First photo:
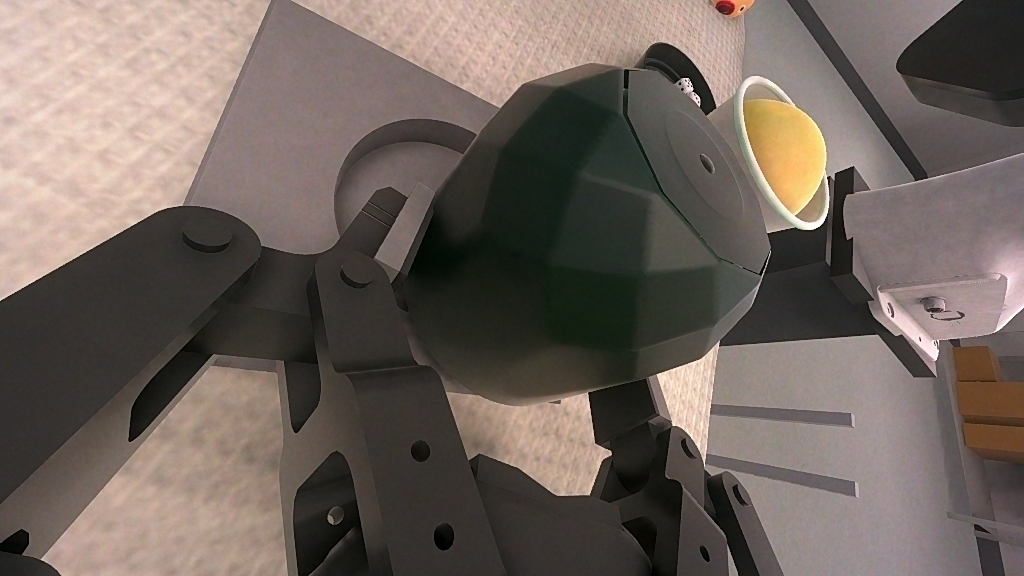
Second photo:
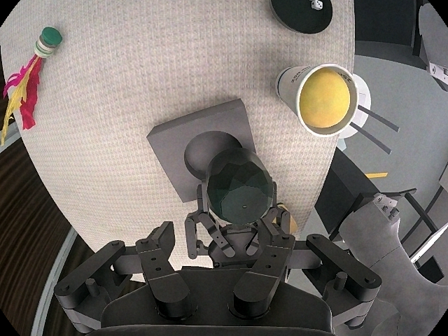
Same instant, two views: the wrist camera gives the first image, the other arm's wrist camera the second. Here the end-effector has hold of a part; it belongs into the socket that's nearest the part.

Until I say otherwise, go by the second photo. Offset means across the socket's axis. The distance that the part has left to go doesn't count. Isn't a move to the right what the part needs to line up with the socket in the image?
No
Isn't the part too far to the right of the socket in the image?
Yes
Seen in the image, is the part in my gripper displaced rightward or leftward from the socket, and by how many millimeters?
Rightward, 25.2 mm
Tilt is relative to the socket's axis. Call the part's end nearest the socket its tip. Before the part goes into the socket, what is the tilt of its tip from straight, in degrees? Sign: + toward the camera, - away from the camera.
-11°
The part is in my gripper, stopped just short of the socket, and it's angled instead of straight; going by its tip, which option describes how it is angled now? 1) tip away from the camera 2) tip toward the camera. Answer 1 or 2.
1
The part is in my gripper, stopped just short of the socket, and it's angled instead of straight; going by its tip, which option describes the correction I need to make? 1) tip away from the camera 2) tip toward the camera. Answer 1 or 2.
2
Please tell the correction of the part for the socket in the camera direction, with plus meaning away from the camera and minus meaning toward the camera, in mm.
-20.2 mm
